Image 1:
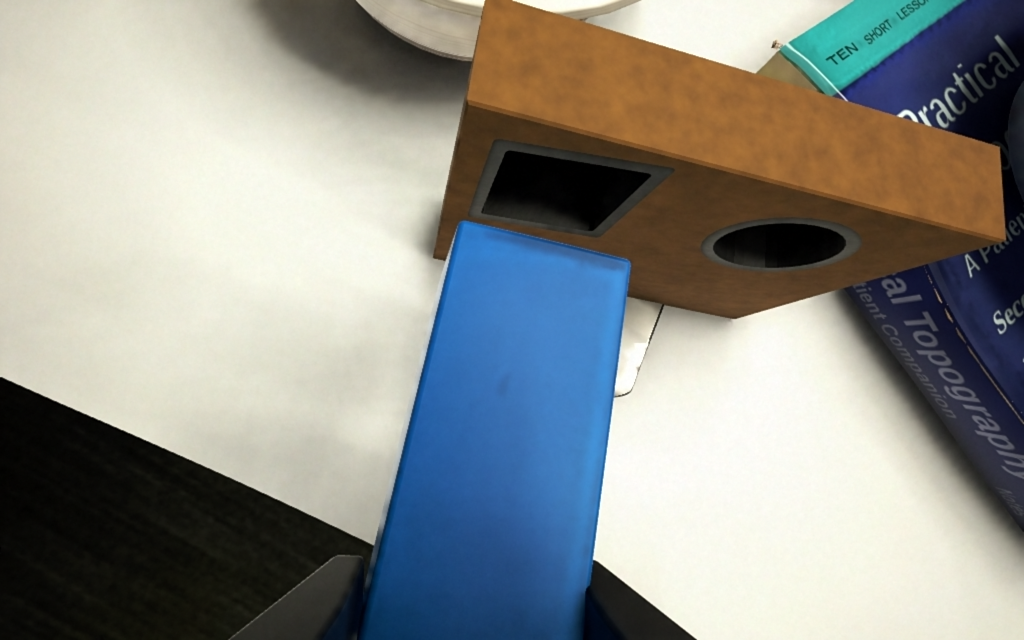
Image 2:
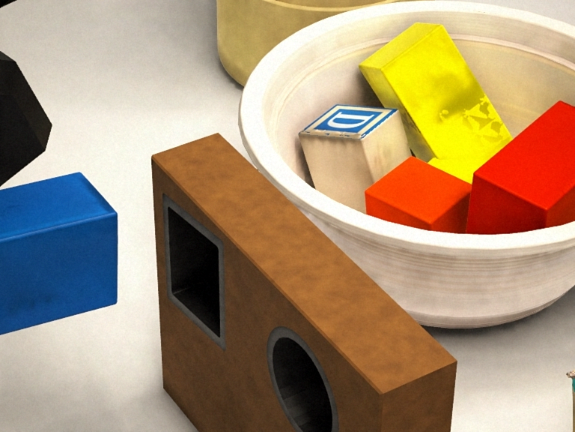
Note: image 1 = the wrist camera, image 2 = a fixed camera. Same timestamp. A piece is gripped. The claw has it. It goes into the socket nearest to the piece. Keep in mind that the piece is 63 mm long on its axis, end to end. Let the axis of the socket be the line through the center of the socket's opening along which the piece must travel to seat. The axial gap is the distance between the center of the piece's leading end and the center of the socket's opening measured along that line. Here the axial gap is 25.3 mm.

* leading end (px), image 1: (522, 268)
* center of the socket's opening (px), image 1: (555, 196)
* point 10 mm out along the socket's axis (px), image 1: (550, 235)
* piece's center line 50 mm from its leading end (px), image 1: (465, 545)
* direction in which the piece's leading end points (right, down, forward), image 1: [0.19, -0.94, 0.29]
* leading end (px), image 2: (101, 236)
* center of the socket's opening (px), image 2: (193, 271)
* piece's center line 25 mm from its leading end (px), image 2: (19, 257)
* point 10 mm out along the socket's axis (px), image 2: (164, 282)
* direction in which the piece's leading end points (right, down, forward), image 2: [0.88, -0.22, 0.42]
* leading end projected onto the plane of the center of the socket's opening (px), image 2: (177, 209)
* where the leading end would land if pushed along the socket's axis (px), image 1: (538, 151)

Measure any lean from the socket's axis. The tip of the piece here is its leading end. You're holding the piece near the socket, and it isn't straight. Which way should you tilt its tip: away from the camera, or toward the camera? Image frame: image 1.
toward

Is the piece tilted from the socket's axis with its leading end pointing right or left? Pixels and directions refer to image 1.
right

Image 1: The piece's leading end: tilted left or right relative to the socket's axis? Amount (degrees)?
right, 3 degrees

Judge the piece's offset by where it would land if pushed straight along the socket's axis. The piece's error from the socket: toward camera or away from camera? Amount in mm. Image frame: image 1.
Toward camera, 19.0 mm.

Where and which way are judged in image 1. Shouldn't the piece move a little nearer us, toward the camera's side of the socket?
No

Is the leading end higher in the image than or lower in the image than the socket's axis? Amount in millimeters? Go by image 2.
higher, 19.1 mm
